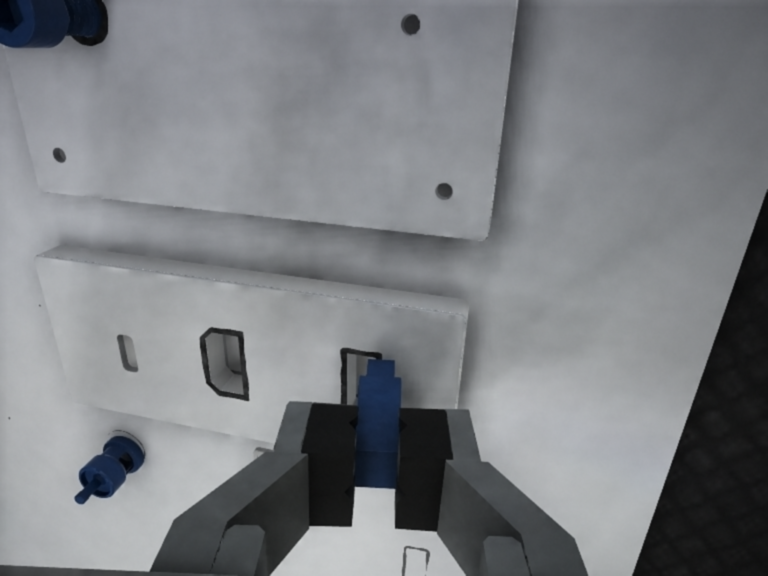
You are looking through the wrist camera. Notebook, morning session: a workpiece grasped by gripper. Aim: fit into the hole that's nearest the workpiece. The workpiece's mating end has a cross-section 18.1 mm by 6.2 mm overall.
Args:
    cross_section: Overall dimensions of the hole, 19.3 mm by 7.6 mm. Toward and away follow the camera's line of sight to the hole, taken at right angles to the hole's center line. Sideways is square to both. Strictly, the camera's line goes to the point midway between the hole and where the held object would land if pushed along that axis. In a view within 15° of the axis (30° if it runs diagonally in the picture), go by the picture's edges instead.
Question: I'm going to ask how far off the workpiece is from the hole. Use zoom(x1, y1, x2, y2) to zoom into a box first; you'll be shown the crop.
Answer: zoom(240, 310, 450, 520)
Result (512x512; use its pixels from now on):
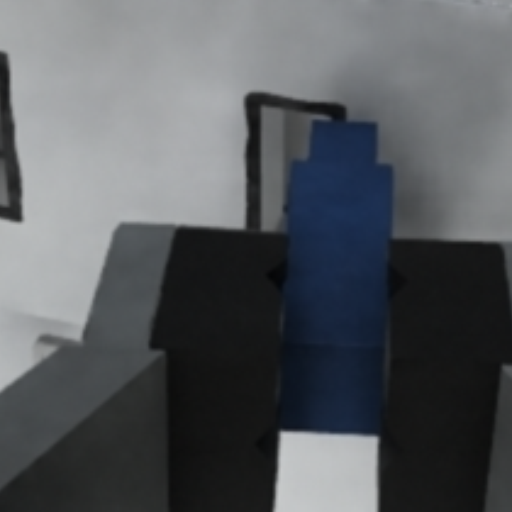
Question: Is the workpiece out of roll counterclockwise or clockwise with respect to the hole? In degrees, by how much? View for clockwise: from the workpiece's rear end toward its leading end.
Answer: 0°
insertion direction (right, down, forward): [0.24, -0.41, 0.88]
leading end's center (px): (340, 198)
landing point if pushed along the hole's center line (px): (346, 185)
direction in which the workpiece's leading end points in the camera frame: [0.02, -0.43, 0.90]
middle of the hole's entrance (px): (294, 192)
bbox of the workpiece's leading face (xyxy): [306, 118, 377, 273]
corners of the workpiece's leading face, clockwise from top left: (312, 118), (377, 121), (367, 273), (306, 270)
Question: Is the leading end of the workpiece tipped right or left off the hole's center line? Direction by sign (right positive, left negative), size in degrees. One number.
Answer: -12
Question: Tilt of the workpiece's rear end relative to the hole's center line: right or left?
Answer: right
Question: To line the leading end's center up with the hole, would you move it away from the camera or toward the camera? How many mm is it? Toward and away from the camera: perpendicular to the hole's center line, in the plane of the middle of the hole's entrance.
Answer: away, 3 mm
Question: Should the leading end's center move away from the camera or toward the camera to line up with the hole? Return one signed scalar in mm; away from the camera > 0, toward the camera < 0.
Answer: 3
